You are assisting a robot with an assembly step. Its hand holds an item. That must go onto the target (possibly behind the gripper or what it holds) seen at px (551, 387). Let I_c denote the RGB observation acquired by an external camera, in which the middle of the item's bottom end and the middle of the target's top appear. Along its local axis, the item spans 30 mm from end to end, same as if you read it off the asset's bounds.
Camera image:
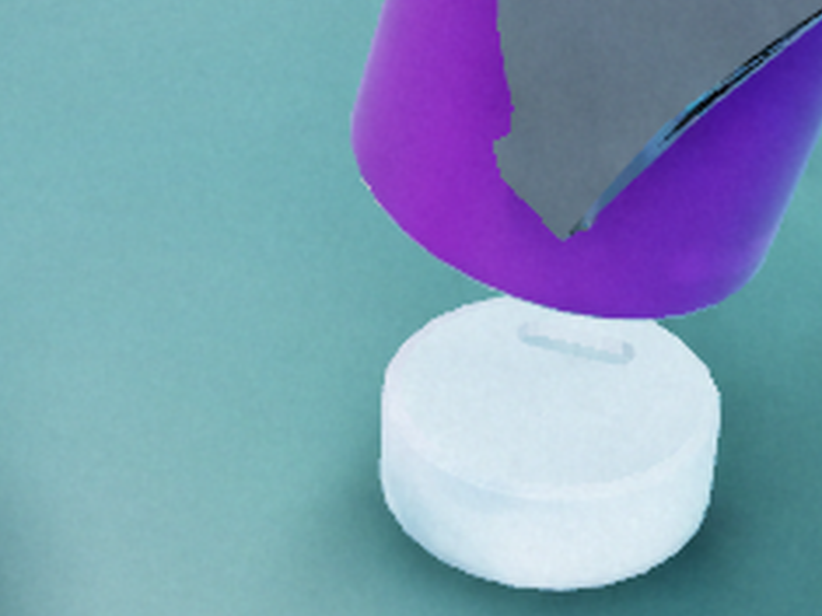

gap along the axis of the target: 18.4 mm
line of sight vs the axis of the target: 53°
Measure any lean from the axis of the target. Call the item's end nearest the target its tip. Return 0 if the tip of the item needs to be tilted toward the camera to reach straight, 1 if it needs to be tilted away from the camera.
0
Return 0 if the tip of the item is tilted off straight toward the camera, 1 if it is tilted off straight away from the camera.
1
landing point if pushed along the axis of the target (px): (543, 408)
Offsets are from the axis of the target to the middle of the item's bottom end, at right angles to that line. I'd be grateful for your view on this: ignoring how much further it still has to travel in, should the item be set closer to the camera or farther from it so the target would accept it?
farther
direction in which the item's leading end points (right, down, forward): [-0.28, 0.78, 0.56]
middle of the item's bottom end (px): (562, 174)
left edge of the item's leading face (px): (349, 117)
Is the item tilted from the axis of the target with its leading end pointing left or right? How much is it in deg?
13° left
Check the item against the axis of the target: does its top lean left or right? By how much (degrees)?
13° right
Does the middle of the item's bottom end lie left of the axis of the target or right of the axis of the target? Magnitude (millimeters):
0.4 mm left
